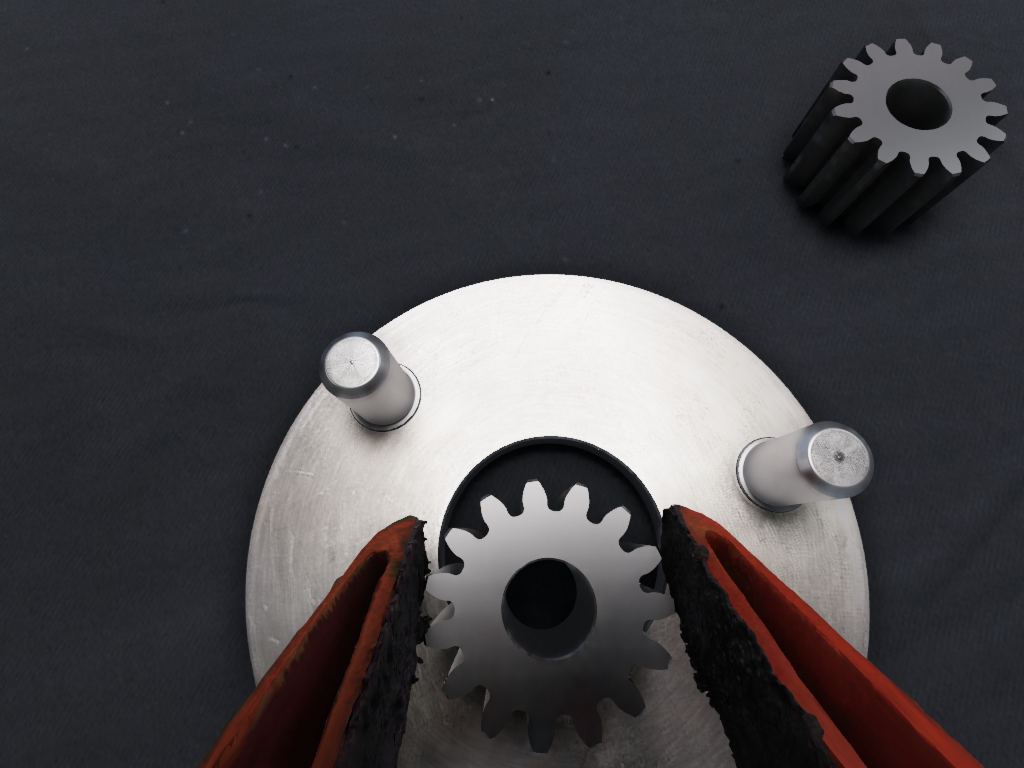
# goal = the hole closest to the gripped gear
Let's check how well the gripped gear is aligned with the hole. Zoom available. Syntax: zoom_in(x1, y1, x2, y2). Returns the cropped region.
zoom_in(220, 178, 810, 768)
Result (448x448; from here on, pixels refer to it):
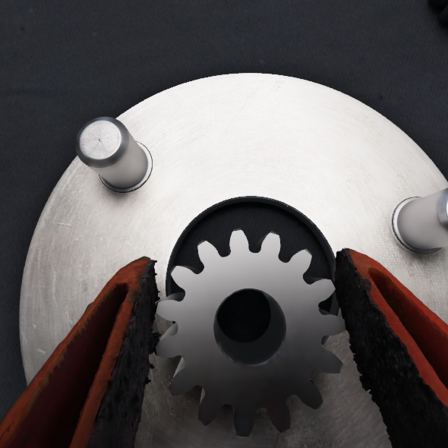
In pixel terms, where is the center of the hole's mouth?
(252, 282)
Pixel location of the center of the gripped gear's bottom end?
(243, 313)
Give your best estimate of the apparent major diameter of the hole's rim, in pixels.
182
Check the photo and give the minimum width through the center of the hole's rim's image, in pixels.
172
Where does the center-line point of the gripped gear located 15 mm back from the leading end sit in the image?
(246, 320)
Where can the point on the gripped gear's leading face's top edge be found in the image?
(242, 235)
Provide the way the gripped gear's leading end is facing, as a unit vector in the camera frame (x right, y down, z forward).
[0.00, 0.27, 0.96]
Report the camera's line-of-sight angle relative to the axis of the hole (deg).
3
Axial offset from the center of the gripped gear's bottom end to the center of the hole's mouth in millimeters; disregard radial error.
Hard to tell from nearly end-on: roughly 0 to 6 mm. A look from the side would help.
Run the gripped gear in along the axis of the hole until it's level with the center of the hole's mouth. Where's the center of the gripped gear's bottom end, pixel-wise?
(243, 312)
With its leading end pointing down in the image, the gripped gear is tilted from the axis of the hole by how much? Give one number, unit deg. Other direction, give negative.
-1
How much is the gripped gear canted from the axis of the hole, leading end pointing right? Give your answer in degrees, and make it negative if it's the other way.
-1
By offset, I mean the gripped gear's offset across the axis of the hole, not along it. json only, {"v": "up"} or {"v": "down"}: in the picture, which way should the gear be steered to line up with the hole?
{"v": "up"}
